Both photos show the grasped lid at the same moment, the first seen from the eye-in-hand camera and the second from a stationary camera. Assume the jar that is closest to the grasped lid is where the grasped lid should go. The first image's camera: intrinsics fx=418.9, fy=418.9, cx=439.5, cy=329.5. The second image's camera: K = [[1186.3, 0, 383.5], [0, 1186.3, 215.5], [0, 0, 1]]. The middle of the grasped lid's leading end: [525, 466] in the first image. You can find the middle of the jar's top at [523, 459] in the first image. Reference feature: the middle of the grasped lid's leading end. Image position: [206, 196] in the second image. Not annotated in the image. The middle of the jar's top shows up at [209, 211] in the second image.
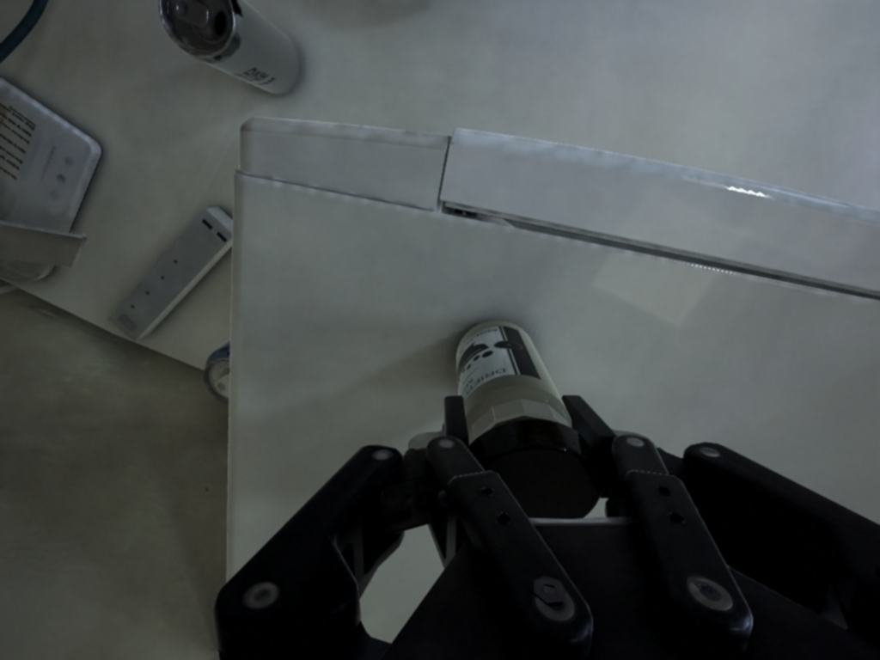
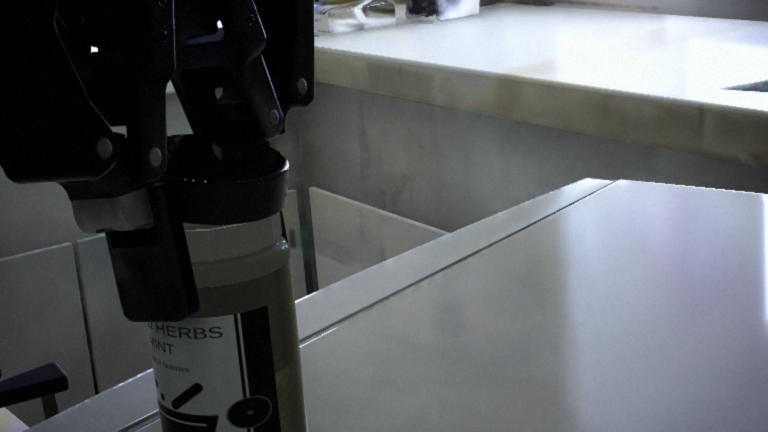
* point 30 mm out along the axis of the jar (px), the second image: [197, 105]
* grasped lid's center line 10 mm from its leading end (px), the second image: [208, 162]
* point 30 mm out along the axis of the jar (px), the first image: [542, 528]
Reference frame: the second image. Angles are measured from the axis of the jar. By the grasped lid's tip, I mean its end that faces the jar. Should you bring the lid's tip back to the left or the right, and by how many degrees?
The right, 9°
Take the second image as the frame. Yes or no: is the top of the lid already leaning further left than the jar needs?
no
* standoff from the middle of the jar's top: 4.2 mm
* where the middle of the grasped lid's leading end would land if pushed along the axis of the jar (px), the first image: [522, 458]
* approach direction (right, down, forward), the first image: [0.01, -0.36, 0.93]
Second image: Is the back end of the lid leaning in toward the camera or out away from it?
toward
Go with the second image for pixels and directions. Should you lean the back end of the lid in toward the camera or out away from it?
away
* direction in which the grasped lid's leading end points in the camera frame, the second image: [-0.10, 0.94, 0.34]
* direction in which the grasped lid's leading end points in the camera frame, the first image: [-0.01, -0.52, 0.85]
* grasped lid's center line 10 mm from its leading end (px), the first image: [530, 491]
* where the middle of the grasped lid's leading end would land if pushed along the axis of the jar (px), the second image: [208, 211]
